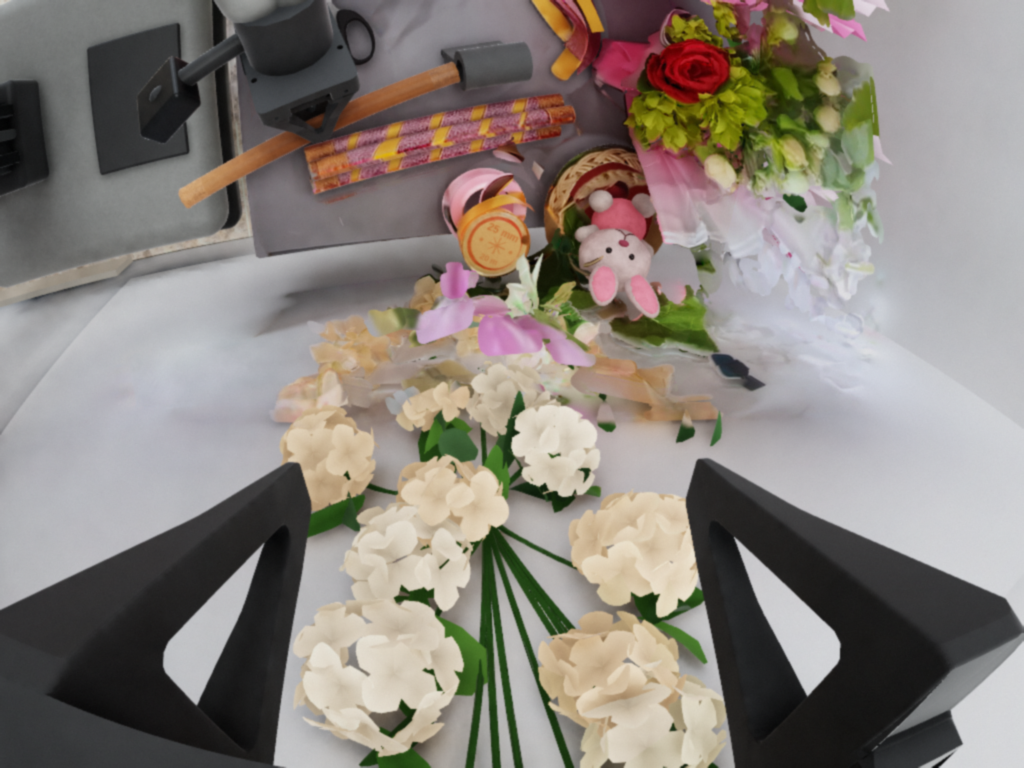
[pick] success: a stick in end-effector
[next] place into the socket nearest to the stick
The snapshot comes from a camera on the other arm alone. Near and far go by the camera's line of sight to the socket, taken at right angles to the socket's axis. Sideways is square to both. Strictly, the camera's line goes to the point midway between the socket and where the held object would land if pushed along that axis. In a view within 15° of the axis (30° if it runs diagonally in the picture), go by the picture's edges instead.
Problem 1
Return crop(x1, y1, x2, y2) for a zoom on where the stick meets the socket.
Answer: crop(380, 10, 510, 140)
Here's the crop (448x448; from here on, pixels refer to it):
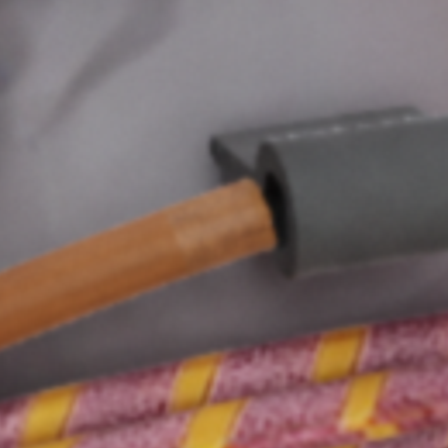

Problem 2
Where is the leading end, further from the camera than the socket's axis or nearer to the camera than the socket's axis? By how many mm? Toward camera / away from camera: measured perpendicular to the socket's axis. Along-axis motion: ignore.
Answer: Unclear from this view: somewhere between 15.0 mm nearer and 0.0 mm. A closer look or another angle would help.

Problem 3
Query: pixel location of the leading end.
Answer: [263, 211]

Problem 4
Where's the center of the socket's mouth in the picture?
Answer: [275, 209]

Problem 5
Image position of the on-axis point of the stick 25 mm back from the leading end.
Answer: [163, 247]

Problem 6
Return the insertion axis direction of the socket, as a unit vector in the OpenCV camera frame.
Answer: [0.93, -0.30, 0.19]

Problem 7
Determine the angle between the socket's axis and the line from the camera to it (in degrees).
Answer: 76

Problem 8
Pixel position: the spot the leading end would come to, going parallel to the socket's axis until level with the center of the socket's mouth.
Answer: [281, 208]

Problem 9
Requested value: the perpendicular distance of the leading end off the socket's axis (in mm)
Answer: 5.4
